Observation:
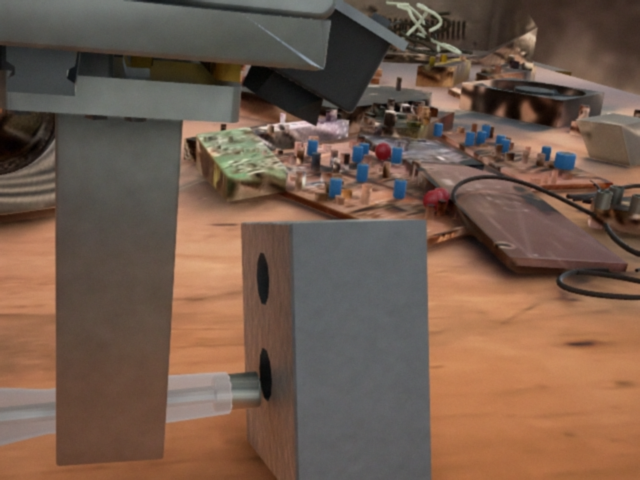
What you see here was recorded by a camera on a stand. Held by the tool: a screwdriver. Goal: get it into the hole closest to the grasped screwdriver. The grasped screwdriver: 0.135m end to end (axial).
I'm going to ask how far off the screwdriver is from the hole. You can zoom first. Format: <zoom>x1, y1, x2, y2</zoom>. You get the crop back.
<zoom>150, 300, 300, 450</zoom>
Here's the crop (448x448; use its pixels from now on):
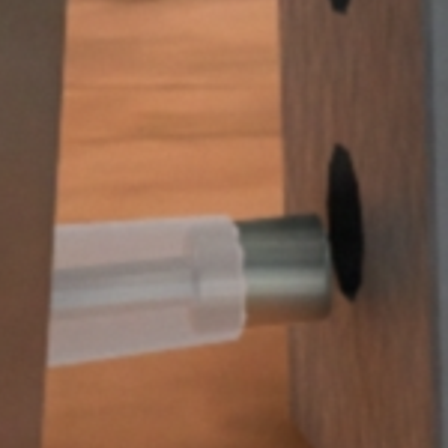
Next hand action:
Tilt the screwdriver's tail end 2° nearer to the camera, pivoting on its leading end. Move the screwdriver 3.5 mm toward the top of the picture and 2.9 mm further from the camera. Then push it straight in.
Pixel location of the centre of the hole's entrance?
[344, 222]
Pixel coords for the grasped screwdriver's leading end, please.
[323, 266]
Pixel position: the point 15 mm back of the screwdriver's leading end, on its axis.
[139, 286]
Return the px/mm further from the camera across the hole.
2.7
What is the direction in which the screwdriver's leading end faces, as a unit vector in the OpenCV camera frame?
[0.96, -0.05, 0.27]
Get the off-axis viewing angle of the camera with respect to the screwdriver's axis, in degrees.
80°
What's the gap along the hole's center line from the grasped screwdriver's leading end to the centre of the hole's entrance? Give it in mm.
2.7 mm
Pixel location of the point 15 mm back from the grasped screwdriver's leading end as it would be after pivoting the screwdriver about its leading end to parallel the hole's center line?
[140, 284]
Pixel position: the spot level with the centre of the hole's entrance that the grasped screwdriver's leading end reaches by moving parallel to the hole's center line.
[355, 263]
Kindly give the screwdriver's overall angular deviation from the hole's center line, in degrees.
2°
